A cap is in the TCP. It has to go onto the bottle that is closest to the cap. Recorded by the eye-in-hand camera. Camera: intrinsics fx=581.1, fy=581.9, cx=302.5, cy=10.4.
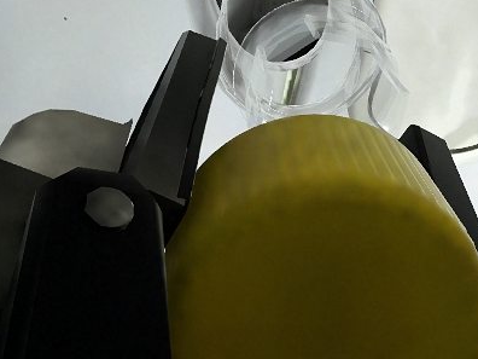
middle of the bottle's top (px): (329, 110)
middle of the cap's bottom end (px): (308, 244)
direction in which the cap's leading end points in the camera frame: [-0.13, -0.20, 0.97]
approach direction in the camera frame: [-0.13, -0.20, 0.97]
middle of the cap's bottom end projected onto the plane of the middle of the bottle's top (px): (284, 142)
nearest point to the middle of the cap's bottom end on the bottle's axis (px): (371, 198)
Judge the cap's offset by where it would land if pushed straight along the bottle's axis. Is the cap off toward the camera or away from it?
away
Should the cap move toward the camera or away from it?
toward
